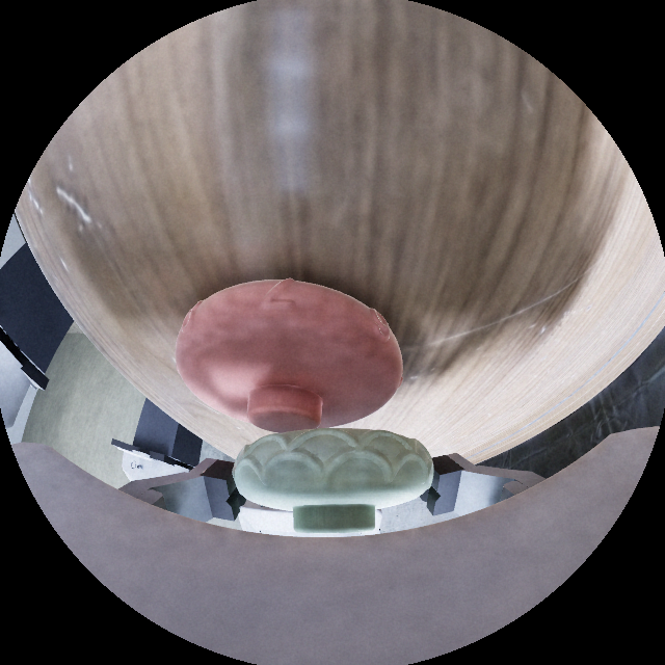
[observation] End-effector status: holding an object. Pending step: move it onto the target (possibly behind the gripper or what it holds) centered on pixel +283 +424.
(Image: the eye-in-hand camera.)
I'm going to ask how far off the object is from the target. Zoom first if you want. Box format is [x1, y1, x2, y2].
[170, 310, 460, 600]
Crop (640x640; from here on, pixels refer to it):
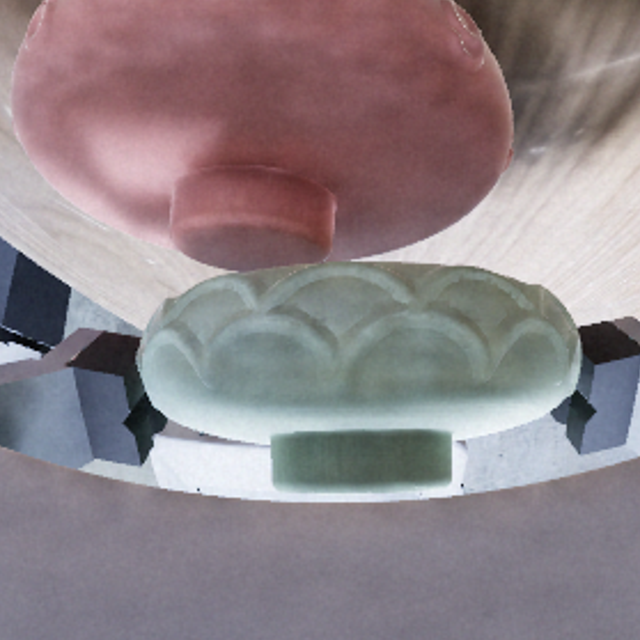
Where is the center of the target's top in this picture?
[250, 253]
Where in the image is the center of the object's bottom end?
[358, 333]
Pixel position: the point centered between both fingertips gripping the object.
[358, 379]
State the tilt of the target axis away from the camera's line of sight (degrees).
72
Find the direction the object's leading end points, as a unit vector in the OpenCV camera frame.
[-0.02, -0.66, 0.76]
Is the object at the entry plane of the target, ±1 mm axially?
no
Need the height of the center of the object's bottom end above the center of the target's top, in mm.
11.1
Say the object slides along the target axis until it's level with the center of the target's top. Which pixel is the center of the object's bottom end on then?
[356, 270]
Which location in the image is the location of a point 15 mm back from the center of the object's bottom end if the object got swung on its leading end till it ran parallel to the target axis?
[361, 422]
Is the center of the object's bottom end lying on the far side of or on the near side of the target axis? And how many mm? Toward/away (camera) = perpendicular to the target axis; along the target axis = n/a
7.7 mm to the far side
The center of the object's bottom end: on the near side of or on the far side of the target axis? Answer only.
far side
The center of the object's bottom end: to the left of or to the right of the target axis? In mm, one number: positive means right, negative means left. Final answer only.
+17.3
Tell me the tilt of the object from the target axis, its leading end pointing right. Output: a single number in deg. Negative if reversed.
+1
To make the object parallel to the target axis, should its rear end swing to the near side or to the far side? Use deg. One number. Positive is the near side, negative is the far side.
-8
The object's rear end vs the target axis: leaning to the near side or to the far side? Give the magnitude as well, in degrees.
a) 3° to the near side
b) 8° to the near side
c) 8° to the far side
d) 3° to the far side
b
